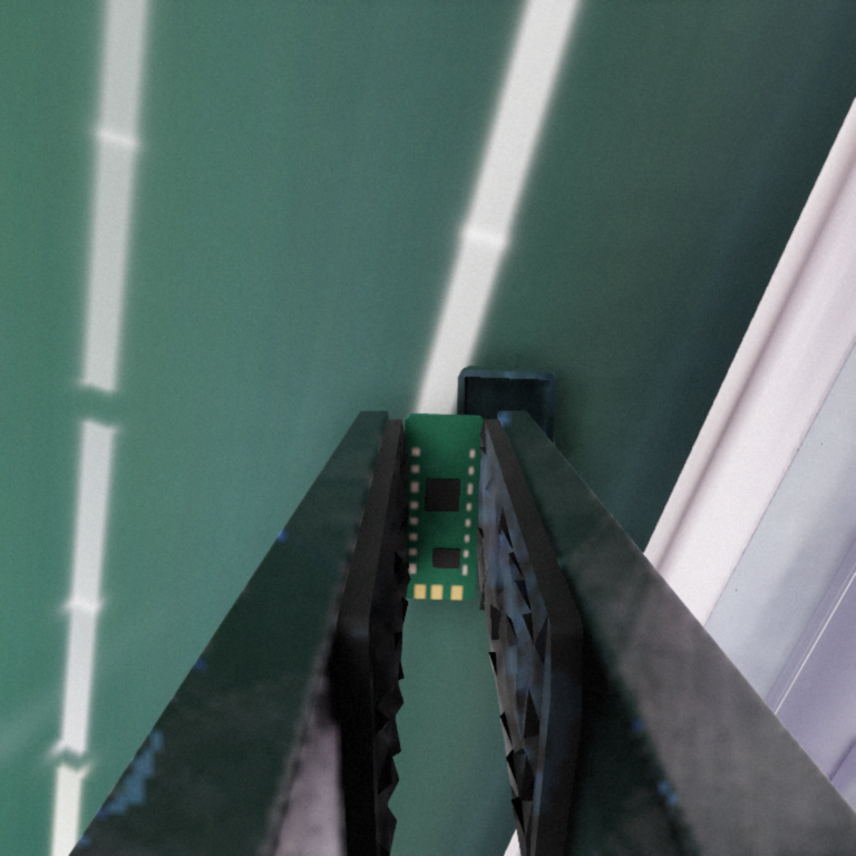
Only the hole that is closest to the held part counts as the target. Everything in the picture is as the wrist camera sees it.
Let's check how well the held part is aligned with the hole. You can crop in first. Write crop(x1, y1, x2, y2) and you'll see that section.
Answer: crop(310, 250, 670, 610)
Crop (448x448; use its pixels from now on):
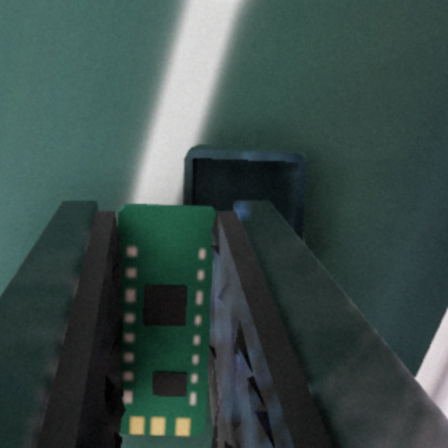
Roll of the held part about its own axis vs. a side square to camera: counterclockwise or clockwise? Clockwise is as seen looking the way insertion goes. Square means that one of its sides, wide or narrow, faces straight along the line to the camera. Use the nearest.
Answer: clockwise
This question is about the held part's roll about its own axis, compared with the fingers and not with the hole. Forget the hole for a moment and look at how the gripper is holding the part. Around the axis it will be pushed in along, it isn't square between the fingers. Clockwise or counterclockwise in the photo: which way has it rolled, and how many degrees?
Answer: clockwise, 2 degrees
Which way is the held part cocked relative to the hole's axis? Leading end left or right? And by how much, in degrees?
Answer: 13° left
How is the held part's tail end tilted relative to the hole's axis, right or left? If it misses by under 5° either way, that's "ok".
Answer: right
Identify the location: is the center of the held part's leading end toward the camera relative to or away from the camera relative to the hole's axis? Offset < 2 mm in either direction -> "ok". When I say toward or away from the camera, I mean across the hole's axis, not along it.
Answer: away
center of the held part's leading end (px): (163, 323)
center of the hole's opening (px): (240, 277)
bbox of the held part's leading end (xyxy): [113, 202, 219, 430]
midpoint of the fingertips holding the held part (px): (165, 307)
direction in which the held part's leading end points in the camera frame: [0.00, -0.30, 0.95]
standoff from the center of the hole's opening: 12.5 mm
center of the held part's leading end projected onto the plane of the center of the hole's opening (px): (182, 284)
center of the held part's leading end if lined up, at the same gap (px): (229, 315)
